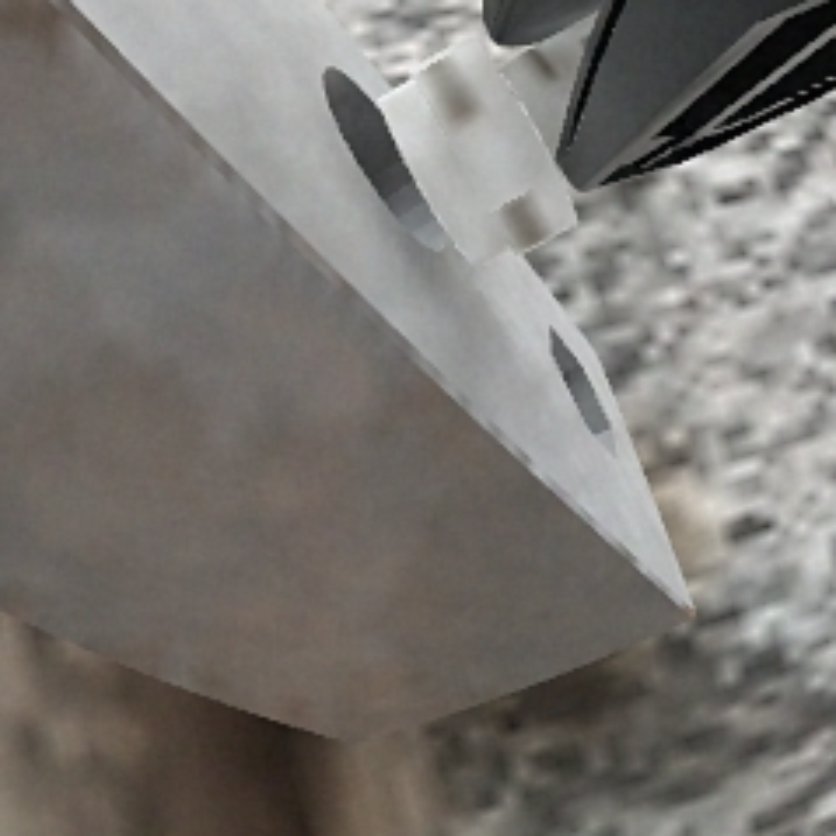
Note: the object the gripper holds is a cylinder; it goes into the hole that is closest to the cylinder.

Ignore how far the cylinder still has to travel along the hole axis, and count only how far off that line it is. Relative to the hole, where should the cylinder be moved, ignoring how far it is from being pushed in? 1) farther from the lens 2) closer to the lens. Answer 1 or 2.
1

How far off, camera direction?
6.2 mm too close to the camera.

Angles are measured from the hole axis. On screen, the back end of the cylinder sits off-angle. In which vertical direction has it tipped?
Down

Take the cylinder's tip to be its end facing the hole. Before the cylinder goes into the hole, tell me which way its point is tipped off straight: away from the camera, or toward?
Toward

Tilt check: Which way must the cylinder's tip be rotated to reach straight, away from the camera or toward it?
The tip must be rotated 8° away from the camera.

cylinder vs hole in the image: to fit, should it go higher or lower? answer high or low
high
